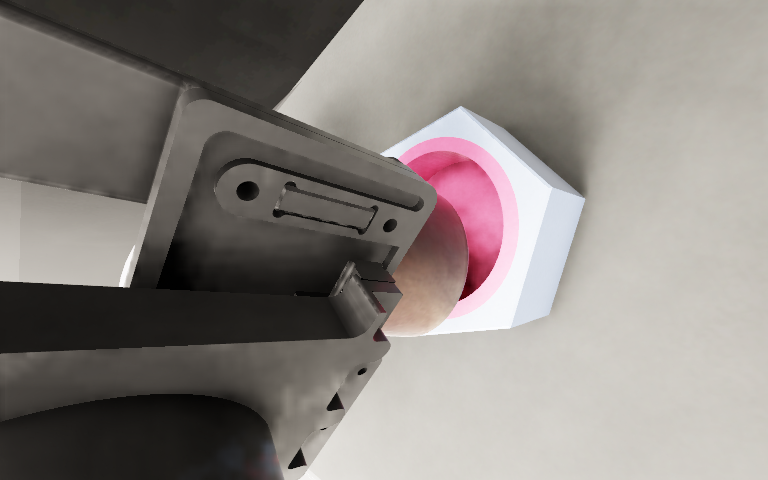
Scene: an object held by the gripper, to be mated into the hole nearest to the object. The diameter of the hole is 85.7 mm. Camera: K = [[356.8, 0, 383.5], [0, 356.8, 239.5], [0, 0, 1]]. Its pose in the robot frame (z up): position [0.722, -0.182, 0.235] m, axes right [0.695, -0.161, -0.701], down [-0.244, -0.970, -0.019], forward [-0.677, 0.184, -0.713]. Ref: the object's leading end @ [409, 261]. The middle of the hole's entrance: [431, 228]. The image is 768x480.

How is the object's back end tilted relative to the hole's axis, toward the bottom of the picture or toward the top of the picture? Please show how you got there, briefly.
Leading end at [409, 261]
10 mm back along its center line: [396, 259]
If it were straight, that would be at [397, 262]
The difference has a component of 2.5 px toward the top of the picture
At about 1.86 px/mm, that's 2.5 / 1.86 = 1.3 mm
Its back end leans asin(1.3 / 10) = 7° that way, so its leading end points toward the bottom of the picture
=> Up
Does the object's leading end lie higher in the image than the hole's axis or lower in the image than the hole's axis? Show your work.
Leading end at [409, 261], hole at [431, 228]
Gap along the axis ≈ 9.1 mm
Pushed straight in, it lands at [419, 261]
Its miss has a component of 33.4 px toward the bottom of the picture
Scale that way ≈ 1.76 px/mm
Offset = 33.4 / 1.76 = 19.0 mm
=> Lower
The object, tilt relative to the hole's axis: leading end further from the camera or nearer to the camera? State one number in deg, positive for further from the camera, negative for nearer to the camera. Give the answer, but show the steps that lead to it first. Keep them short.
Leading end at [409, 261]
10 mm back along its center line: [396, 259]
If it were straight, that would be at [397, 262]
The difference has a component of 1.3 px further from the camera
At about 1.38 px/mm, that's 1.3 / 1.38 = 0.9 mm
Its back end leans asin(0.9 / 10) = 5° that way, so its leading end points nearer to the camera
=> -5
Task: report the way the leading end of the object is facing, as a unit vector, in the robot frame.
[0.06, -0.16, -0.99]
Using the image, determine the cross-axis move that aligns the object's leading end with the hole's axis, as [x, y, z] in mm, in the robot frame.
[12.1, 16.5, 0.0]
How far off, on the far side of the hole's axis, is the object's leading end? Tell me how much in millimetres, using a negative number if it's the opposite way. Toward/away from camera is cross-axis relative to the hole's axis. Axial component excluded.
7.7
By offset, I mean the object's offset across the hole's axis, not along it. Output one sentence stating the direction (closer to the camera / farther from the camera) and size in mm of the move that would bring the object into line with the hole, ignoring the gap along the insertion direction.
Move it 7.7 mm closer to the camera.
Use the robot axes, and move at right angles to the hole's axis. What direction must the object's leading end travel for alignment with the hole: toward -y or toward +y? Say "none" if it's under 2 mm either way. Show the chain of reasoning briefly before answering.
Move toward the bottom of the picture ≈ -18.9 mm, along [-0.25, -0.97, 0.00]
Move further from the camera ≈ -7.7 mm, along [-0.97, 0.25, 0.00]
y: -18.9 × -0.97 + -7.7 × 0.25 = 16.4 mm
=> +y
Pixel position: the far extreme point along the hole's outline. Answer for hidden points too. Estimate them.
[377, 229]
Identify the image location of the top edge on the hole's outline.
[432, 151]
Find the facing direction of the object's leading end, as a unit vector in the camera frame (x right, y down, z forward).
[0.76, 0.16, 0.63]
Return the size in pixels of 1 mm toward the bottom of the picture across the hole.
1.8
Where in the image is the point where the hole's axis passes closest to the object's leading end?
[420, 227]
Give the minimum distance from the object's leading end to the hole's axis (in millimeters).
20.4
